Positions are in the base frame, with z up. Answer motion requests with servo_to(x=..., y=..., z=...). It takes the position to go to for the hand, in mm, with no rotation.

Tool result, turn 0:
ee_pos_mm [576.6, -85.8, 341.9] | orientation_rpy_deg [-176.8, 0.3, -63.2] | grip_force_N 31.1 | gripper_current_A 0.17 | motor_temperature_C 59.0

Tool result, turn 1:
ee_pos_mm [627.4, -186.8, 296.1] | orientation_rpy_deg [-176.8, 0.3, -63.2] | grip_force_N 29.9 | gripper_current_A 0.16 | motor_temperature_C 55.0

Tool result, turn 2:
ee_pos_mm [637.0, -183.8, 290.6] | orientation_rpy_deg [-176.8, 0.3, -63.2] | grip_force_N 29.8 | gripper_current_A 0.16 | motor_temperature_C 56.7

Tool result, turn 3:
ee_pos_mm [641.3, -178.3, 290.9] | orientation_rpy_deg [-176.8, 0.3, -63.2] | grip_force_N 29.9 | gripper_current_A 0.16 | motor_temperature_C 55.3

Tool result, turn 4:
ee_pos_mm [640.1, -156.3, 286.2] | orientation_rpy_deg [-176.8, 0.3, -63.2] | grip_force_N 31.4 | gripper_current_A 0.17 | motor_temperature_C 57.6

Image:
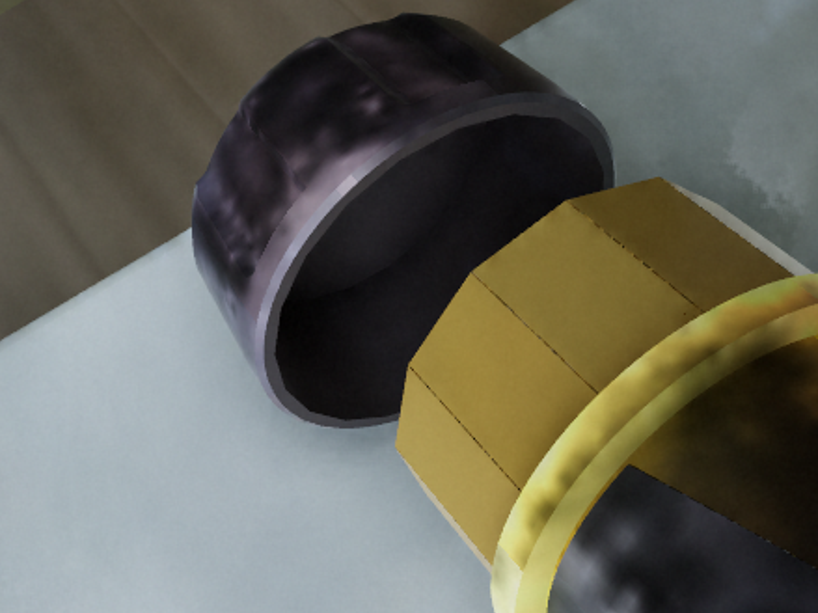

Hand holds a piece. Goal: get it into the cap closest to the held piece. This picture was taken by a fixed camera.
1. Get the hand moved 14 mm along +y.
servo_to(x=640.1, y=-142.3, z=286.2)
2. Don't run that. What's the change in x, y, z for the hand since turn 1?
[12.7, 30.5, -9.9]
